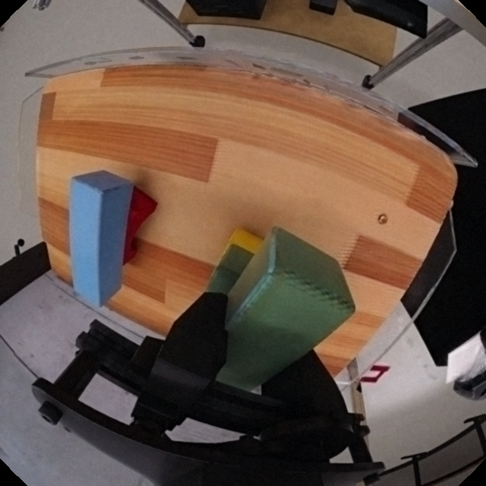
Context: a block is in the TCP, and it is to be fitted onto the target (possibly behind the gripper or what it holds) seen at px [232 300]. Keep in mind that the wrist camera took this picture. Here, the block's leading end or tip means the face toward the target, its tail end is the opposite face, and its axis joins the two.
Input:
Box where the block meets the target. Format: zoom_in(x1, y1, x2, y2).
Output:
zoom_in(170, 210, 370, 410)
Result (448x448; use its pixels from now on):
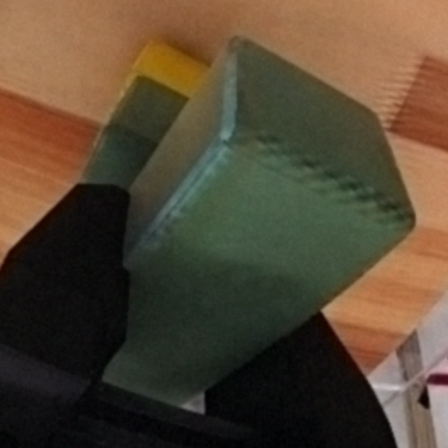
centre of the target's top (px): [140, 201]
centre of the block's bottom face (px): [183, 232]
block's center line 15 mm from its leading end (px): [176, 288]
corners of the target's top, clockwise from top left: [97, 122], [229, 179], [176, 267], [63, 218]
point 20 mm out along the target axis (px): [116, 263]
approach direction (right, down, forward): [0.19, -0.39, 0.90]
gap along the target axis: 7.9 mm
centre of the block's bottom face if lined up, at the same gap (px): [131, 223]
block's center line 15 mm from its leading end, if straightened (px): [170, 284]
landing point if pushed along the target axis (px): [189, 209]
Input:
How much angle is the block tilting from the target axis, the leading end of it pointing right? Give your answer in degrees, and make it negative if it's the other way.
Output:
-4
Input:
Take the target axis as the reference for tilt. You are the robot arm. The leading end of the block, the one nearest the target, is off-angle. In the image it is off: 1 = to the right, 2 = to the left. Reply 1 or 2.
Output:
2
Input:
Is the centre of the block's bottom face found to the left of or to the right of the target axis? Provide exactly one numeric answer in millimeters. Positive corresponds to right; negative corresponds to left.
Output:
10.9
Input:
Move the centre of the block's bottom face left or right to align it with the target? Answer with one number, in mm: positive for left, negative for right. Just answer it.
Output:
10.9
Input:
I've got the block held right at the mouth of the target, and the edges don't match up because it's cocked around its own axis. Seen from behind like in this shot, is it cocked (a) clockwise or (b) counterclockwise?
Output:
a
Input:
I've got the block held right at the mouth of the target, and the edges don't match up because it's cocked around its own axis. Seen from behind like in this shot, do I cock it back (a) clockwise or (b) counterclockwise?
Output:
b
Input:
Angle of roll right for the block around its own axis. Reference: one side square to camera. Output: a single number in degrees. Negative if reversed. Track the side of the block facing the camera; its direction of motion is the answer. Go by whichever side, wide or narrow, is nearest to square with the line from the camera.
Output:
24
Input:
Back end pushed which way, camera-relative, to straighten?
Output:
Toward the camera.
